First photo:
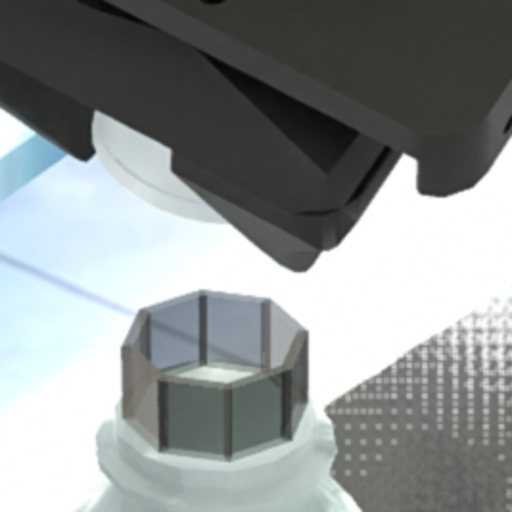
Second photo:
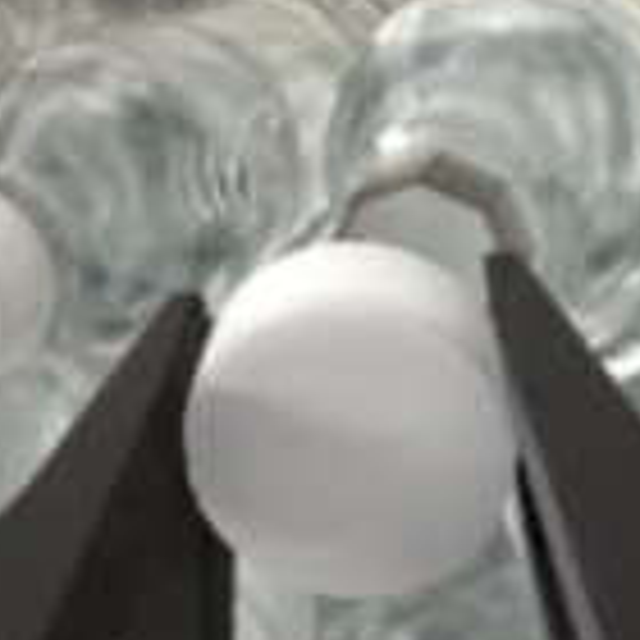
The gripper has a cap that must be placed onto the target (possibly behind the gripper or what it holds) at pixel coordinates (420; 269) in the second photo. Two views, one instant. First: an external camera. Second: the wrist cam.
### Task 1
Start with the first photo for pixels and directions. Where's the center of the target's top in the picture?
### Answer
(215, 338)

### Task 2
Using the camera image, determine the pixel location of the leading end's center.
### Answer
(208, 149)

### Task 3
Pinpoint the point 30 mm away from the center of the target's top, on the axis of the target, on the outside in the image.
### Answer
(215, 126)

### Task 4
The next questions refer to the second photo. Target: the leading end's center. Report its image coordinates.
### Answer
(355, 381)

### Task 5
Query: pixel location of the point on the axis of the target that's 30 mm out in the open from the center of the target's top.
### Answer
(345, 375)

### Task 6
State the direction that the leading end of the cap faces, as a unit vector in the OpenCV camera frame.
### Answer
[0.13, -0.27, 0.95]

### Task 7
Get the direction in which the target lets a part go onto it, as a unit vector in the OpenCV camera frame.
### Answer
[0.35, -0.24, 0.90]

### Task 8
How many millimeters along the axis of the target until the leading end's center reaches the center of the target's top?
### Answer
28 mm

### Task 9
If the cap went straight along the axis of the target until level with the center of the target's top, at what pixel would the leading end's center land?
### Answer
(422, 283)

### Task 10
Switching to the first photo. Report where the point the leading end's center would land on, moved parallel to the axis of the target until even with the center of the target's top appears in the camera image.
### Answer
(208, 344)

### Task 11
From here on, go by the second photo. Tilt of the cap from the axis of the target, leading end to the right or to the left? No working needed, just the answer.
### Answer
left

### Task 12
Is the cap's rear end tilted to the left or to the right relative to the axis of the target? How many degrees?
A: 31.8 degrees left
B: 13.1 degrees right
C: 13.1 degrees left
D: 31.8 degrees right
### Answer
B

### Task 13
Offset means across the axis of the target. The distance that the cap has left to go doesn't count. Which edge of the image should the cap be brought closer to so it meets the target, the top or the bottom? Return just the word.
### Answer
top

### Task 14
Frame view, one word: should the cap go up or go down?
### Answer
up

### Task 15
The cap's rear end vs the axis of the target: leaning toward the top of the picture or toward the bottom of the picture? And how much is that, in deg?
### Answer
down, 1.2 degrees
